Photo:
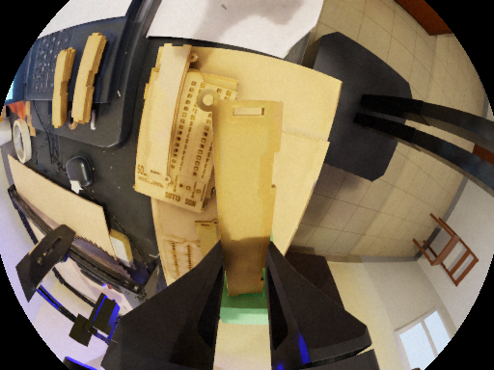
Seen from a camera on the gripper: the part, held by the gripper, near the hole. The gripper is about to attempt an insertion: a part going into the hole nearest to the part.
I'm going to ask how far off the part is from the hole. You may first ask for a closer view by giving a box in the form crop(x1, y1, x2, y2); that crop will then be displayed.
crop(190, 200, 300, 310)
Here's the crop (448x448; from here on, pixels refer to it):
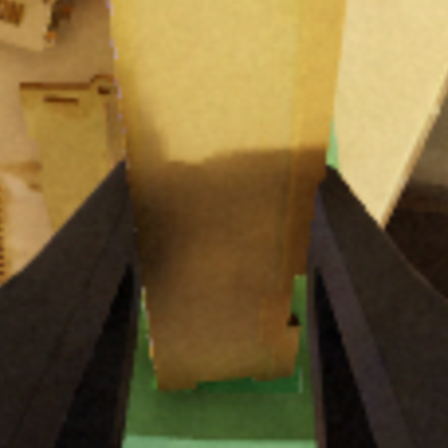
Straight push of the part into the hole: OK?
No. Twist the part 9.8 degrees clockwise, as seen from its back end. Then push it straight in.
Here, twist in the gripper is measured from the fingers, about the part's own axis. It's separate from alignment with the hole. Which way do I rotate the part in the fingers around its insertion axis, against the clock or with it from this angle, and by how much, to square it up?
With the clock, 8.9°
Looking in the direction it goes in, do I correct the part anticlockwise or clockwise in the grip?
clockwise
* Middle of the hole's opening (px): (227, 378)
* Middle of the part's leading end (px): (223, 379)
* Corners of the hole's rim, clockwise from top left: (153, 362), (301, 367), (302, 392), (150, 387)
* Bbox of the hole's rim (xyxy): [150, 362, 302, 392]
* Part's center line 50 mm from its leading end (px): (226, 221)
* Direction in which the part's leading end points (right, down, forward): [-0.01, 0.88, 0.47]
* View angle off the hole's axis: 27.8 degrees
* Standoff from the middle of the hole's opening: 0.7 mm
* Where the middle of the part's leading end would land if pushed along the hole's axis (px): (223, 380)
